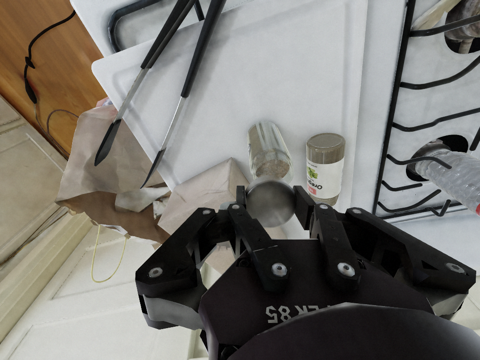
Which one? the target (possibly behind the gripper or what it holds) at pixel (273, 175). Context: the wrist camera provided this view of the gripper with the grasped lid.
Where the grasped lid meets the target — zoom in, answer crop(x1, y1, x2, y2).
crop(200, 120, 310, 230)
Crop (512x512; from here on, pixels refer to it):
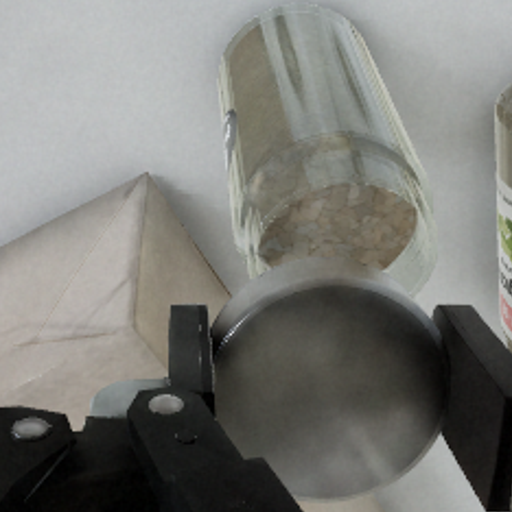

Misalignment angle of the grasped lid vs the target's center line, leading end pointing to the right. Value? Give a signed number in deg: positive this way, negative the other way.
-6

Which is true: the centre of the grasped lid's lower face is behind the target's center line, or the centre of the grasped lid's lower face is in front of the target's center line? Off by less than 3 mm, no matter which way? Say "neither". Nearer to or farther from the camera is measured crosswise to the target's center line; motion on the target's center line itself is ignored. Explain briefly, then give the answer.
Leading end at [318, 368], target at [342, 258]
Gap along the axis ≈ 21.4 mm
Pushed straight on, it lands at [304, 299]
Its miss has a component of 31.3 px away from the viewer
Scale that way ≈ 3.8 px/mm
Offset = 31.3 / 3.8 = 8.2 mm
Answer: Behind

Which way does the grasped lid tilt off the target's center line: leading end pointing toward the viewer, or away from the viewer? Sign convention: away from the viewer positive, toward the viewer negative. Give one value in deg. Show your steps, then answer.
If it were straight, the grasped lid would be seen about 43° from end-on
It's seen about 25° from end-on
Its back end leans 43 - 25 = 18° toward the viewer, so its leading end points away from the viewer
Answer: 18

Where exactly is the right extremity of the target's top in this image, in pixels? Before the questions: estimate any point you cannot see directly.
[439, 236]

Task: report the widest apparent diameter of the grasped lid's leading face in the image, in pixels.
235

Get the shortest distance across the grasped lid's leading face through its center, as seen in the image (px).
213

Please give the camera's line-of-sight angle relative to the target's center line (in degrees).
37

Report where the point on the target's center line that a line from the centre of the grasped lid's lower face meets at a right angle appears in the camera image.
[361, 325]
